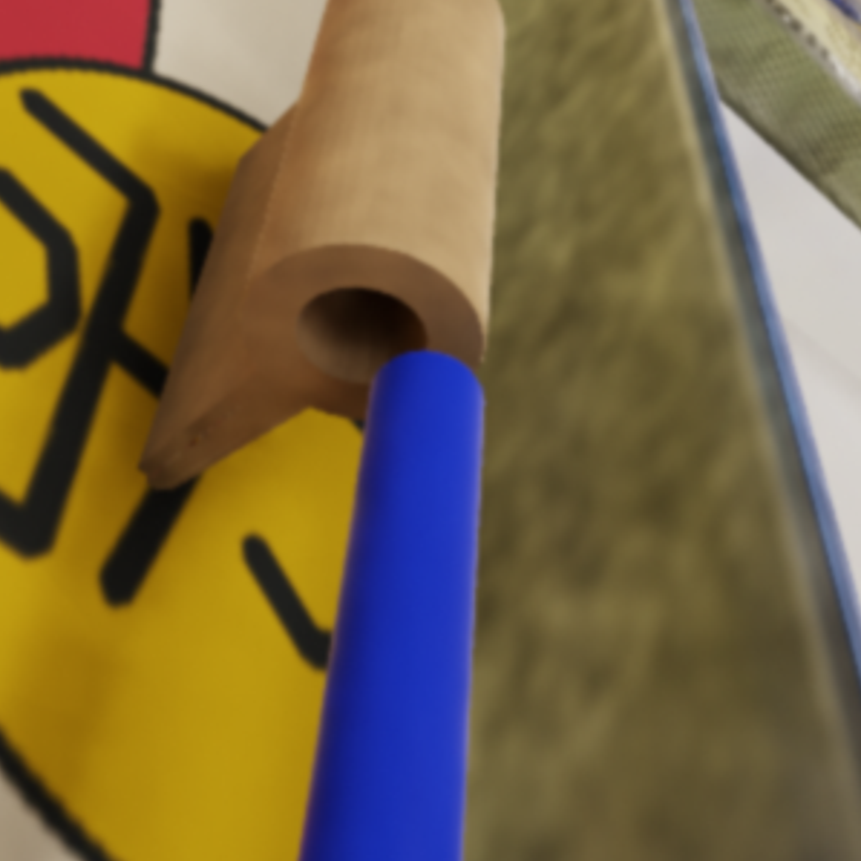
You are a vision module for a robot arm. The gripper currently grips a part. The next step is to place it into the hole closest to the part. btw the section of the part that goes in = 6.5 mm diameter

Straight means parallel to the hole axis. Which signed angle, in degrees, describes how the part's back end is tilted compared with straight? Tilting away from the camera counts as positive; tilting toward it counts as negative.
-3.9°
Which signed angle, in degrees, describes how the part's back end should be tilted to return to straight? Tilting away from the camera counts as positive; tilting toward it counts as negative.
+3.9°
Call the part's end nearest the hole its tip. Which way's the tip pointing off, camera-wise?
Away from the camera.
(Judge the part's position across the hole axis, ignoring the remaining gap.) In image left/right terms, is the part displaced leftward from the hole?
No
